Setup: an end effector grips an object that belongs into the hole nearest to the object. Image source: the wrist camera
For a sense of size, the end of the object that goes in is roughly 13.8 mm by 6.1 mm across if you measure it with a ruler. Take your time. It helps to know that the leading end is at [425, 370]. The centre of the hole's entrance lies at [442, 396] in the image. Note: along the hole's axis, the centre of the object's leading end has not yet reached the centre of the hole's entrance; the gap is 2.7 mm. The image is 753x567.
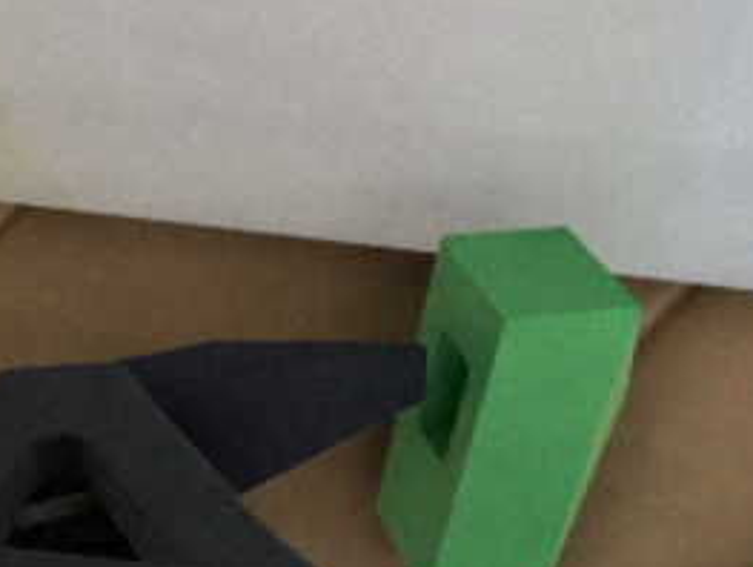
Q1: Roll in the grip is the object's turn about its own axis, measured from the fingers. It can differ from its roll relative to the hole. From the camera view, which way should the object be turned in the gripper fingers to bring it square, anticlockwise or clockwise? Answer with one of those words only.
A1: clockwise

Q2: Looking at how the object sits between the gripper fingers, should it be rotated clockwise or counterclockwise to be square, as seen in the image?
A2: Clockwise

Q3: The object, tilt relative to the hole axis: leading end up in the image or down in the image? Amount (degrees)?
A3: up, 7°

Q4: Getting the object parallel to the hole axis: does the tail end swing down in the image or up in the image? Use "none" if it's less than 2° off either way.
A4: up
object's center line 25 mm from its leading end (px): [237, 416]

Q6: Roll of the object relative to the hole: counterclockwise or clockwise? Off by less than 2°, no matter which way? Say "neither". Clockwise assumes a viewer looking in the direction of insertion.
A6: counterclockwise

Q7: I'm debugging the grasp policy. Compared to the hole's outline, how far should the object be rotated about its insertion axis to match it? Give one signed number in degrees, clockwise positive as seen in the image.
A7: 6°
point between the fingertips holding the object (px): [65, 443]
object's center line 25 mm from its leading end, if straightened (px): [236, 390]

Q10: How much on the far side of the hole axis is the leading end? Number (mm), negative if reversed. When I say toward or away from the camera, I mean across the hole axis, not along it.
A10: -1.6

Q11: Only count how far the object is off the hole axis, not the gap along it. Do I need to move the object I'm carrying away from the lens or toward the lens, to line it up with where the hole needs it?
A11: I need to move it away from the lens.
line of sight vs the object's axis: 67°

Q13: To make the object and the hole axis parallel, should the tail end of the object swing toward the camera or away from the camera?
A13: toward

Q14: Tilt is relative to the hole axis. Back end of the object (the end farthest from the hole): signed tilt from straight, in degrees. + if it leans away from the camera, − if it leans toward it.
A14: 4°
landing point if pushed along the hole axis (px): [444, 368]
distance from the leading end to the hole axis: 3.9 mm
